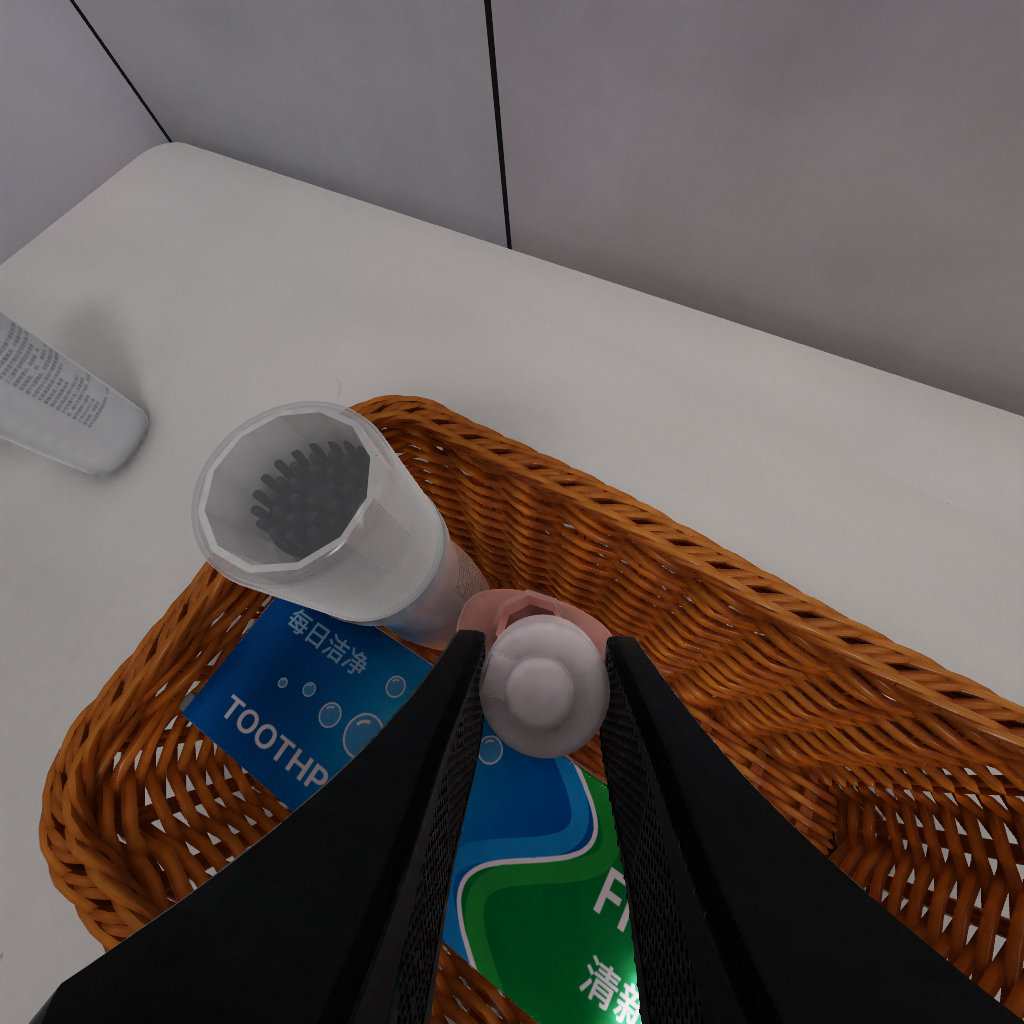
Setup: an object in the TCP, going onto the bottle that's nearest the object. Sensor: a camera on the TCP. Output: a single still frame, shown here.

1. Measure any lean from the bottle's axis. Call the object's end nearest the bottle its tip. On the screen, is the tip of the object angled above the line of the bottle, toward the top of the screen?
Yes
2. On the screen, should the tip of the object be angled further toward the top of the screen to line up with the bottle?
No
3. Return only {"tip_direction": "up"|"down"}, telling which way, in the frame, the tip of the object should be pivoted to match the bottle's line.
{"tip_direction": "down"}
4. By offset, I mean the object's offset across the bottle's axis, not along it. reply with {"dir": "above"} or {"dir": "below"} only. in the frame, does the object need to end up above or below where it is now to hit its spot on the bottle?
{"dir": "above"}
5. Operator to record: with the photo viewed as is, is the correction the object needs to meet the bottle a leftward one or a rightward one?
Leftward
